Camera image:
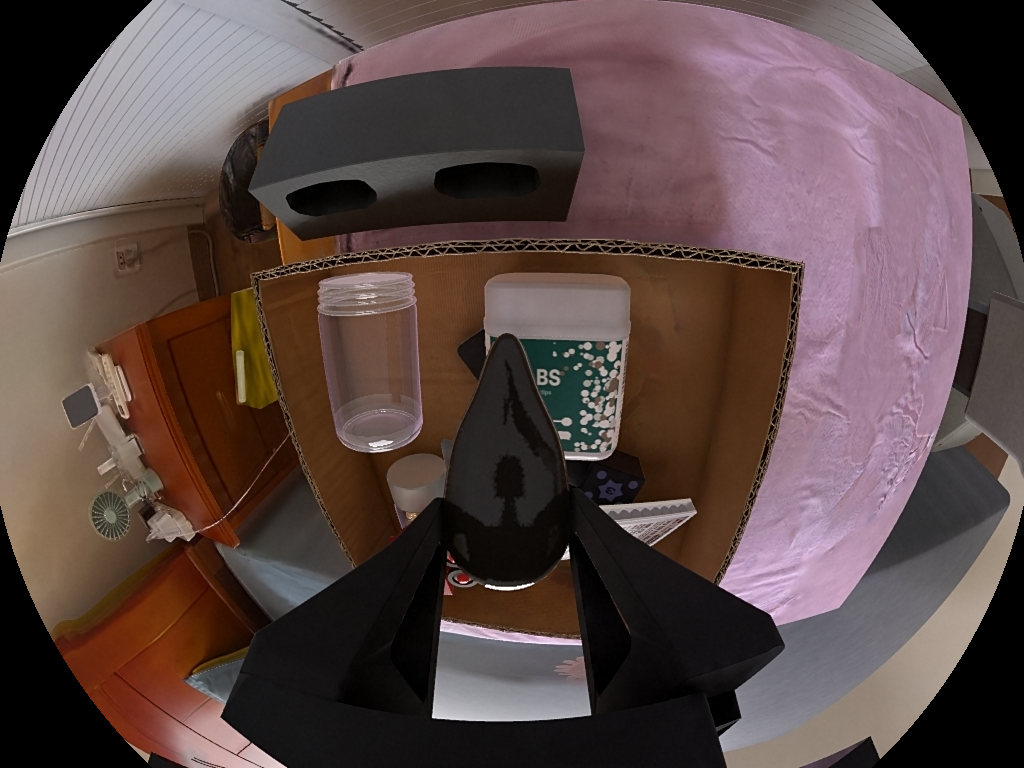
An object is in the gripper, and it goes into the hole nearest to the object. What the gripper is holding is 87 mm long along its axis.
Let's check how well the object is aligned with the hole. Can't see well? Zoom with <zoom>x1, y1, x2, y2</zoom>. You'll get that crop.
<zoom>270, 110, 880, 720</zoom>
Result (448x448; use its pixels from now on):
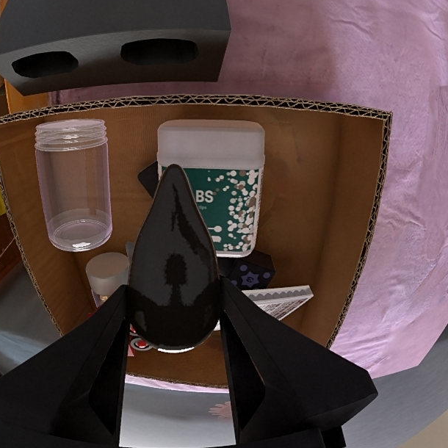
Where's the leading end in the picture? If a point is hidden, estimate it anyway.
[174, 164]
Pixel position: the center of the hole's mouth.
[159, 52]
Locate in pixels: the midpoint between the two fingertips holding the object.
[173, 292]
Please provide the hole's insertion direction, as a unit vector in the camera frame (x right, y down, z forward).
[-0.01, -0.99, 0.11]
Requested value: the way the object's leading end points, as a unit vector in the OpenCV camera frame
[0.00, -0.97, 0.22]
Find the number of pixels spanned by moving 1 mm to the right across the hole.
1.9
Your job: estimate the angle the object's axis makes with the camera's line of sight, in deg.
69 degrees
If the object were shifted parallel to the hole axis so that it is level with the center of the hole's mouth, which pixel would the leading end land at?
[173, 61]
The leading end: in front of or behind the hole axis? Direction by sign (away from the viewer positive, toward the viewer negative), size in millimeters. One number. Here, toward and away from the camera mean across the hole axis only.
+8.4
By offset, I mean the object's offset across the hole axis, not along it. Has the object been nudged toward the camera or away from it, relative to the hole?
Away from it
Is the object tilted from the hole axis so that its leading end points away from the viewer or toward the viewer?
Away
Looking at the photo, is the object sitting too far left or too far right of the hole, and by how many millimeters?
Too far right, 7.4 mm
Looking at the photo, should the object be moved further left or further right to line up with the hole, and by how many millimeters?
Further left, 7.4 mm
